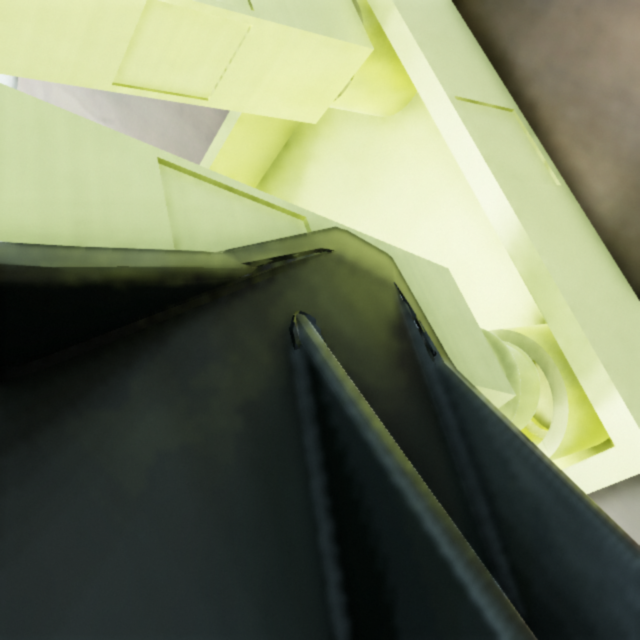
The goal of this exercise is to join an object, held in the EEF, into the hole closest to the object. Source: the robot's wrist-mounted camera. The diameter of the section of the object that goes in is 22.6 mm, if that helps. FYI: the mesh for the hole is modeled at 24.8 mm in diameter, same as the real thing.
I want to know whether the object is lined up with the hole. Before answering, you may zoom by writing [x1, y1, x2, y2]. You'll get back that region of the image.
[390, 280, 640, 530]
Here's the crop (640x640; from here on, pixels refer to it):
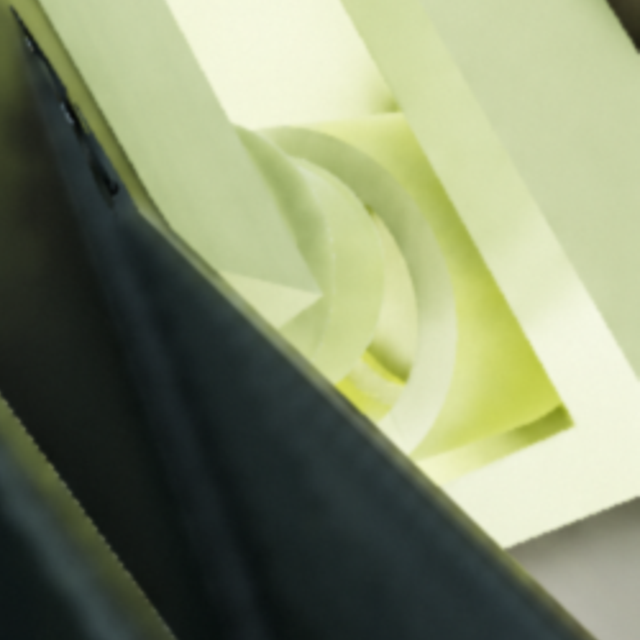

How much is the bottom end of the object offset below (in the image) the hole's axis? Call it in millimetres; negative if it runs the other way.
-2.0

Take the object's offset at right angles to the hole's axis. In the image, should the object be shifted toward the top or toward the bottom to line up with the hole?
Toward the bottom

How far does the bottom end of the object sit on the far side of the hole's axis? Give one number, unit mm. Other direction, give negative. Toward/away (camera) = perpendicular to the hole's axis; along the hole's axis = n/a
-3.8

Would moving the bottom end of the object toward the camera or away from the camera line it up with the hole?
away

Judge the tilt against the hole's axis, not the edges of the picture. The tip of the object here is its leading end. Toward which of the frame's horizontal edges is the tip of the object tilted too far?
Toward the bottom edge

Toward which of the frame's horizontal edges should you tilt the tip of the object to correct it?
Toward the top edge

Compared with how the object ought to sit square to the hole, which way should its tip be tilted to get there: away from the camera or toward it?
Toward it

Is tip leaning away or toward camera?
away
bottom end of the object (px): [282, 284]
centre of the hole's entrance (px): [291, 306]
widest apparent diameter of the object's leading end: 244 px
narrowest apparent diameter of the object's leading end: 204 px
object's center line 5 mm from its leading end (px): [247, 275]
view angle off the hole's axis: 37°
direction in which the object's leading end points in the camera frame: [0.76, 0.21, 0.62]
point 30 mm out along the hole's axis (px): [55, 359]
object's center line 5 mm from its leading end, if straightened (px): [245, 292]
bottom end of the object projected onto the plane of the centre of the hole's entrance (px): [320, 276]
